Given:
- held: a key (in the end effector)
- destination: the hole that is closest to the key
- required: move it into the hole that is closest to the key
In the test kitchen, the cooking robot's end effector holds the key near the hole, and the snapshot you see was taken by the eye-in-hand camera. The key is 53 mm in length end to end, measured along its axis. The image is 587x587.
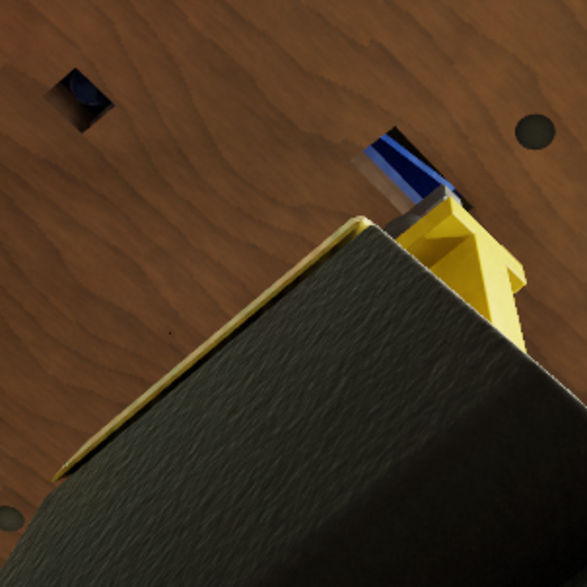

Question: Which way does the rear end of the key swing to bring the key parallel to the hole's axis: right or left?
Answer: Left
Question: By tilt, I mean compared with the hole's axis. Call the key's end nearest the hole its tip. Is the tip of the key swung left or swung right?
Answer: It's swung left.
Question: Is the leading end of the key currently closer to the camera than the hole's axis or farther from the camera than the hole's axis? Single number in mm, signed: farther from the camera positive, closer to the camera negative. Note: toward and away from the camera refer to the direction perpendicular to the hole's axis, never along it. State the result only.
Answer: -2.8
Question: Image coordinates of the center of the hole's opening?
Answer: (412, 184)
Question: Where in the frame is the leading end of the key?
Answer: (408, 227)
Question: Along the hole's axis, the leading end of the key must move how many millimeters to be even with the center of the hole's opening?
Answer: 16.6 mm
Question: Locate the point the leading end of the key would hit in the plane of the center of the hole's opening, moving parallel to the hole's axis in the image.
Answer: (417, 168)
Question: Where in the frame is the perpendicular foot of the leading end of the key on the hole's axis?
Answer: (402, 243)
